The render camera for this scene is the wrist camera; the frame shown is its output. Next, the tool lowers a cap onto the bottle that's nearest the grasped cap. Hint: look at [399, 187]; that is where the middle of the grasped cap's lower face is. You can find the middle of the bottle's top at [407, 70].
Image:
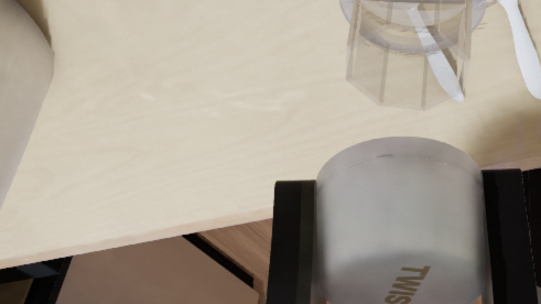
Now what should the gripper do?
Tilt the cap's back end 6° left, pivoting on its leading end. Move the cap 5.3 mm toward the camera. Then slide it straight on.
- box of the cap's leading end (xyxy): [316, 136, 482, 229]
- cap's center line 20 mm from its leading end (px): [401, 281]
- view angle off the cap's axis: 56°
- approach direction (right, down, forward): [0.07, -0.83, 0.56]
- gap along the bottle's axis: 25.4 mm
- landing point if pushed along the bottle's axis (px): [408, 87]
